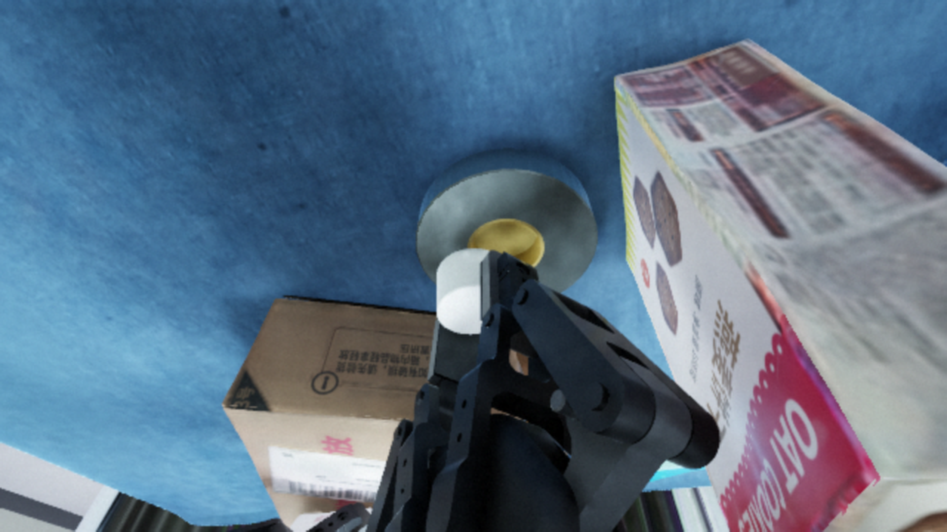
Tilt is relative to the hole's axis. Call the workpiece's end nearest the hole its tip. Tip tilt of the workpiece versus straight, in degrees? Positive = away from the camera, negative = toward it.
-3°
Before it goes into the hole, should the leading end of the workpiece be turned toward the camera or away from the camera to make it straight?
away
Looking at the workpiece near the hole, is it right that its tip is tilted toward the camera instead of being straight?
Yes
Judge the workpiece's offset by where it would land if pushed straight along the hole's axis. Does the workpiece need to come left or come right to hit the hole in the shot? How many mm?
Right, 16.6 mm
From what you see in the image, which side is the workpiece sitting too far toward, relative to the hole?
The left
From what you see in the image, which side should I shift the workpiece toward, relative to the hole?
The right
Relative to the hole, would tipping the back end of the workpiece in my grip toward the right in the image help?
No
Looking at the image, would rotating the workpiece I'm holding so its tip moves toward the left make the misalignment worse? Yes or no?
Yes
